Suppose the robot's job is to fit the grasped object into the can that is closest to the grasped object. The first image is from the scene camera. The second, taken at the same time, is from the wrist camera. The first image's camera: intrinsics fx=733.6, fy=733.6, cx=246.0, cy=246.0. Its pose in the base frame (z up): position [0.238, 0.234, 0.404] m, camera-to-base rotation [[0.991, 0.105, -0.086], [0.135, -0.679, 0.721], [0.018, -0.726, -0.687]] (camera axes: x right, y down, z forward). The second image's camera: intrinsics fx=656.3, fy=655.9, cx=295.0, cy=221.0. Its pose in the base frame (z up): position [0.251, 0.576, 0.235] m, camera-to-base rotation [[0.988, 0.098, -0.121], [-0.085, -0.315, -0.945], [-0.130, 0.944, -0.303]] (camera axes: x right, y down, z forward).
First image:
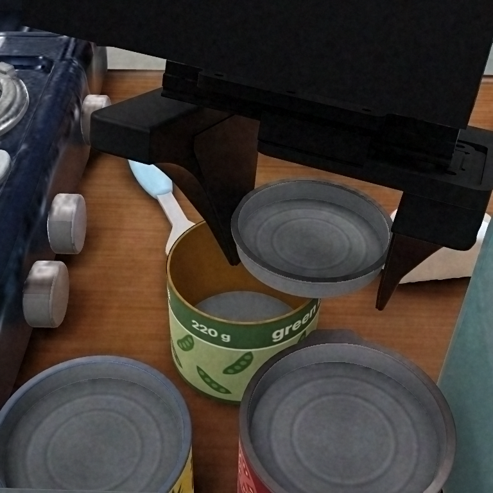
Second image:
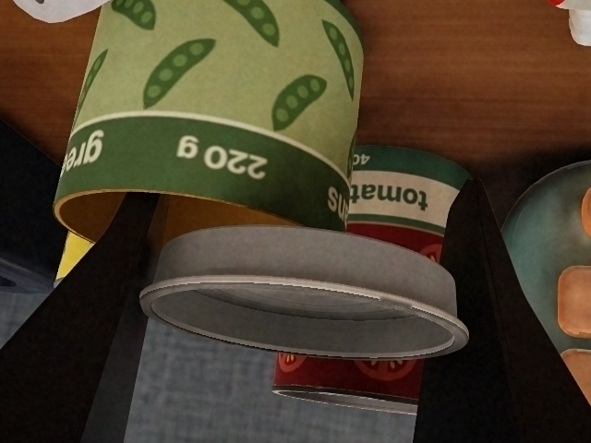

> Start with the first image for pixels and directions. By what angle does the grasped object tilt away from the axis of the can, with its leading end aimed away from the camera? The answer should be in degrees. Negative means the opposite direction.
-3

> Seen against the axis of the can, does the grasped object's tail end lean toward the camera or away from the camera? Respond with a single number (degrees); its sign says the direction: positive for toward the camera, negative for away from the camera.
-3

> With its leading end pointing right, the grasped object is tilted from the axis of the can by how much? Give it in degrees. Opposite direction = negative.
-1

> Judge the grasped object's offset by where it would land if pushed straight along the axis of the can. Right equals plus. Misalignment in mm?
25 mm

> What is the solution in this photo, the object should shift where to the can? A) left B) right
A

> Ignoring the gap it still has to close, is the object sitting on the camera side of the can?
No

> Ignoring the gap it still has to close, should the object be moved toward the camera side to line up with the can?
Yes
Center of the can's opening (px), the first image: [245, 264]
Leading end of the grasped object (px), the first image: [310, 246]
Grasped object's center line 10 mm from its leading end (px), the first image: [313, 226]
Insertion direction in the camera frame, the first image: [-0.02, 0.73, 0.69]
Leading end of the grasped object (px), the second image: [306, 276]
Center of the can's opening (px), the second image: [200, 242]
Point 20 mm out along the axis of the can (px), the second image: [184, 332]
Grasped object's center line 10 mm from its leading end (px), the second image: [301, 325]
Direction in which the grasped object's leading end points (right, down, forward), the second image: [0.11, -0.93, 0.35]
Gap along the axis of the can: 7 mm
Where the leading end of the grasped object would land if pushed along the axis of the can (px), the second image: [310, 244]
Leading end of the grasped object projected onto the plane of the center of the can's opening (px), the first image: [309, 258]

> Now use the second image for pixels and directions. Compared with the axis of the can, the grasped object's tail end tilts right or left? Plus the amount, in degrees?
1° right

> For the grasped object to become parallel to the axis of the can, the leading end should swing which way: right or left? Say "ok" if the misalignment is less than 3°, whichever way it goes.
ok

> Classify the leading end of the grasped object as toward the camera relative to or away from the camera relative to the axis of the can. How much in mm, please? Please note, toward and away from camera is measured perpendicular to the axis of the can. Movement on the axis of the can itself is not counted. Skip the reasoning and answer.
12 mm toward
